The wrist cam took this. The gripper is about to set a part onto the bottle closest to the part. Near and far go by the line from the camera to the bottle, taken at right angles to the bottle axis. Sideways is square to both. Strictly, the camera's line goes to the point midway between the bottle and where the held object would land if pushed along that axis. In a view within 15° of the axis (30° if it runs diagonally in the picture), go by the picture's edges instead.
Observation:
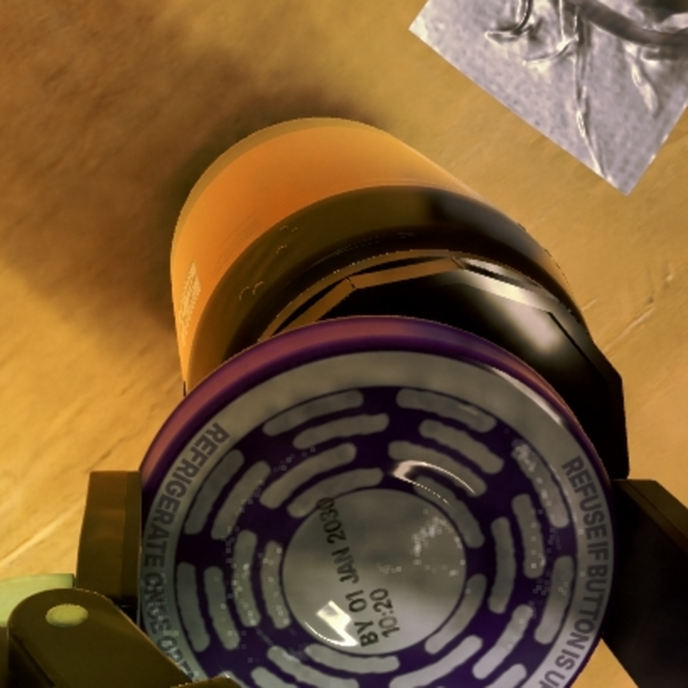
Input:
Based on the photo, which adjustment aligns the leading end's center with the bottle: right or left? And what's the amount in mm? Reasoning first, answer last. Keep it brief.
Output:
Leading end at (363, 545), bottle at (434, 461)
Gap along the axis ≈ 16.1 mm
Pushed straight on, it lands at (342, 495)
Its miss has a component of 97.2 px left
Scale that way ≈ 6.67 px/mm
Offset = 97.2 / 6.67 = 14.6 mm
So: Right, 14.6 mm

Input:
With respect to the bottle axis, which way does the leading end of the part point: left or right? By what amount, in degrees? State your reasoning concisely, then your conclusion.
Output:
Leading end at (363, 545)
10 mm back along its center line: (376, 580)
If it were straight, that would be at (377, 581)
The difference has a component of 0.5 px left
At about 7.66 px/mm, that's 0.5 / 7.66 = 0.1 mm
Its rear end leans asin(0.1 / 10) = 1° that way, so its leading end points right
So: Right, 1 degree

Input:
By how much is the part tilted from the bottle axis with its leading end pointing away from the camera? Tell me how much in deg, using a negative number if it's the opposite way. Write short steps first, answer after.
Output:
Leading end at (363, 545)
10 mm back along its center line: (376, 580)
If it were straight, that would be at (377, 581)
The difference has a component of 1.6 px closer to the camera
At about 6.78 px/mm, that's 1.6 / 6.78 = 0.2 mm
Its rear end leans asin(0.2 / 10) = 1° that way, so its leading end points farther from the camera
So: 1
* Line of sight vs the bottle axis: 28 degrees
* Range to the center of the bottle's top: 18.6 cm
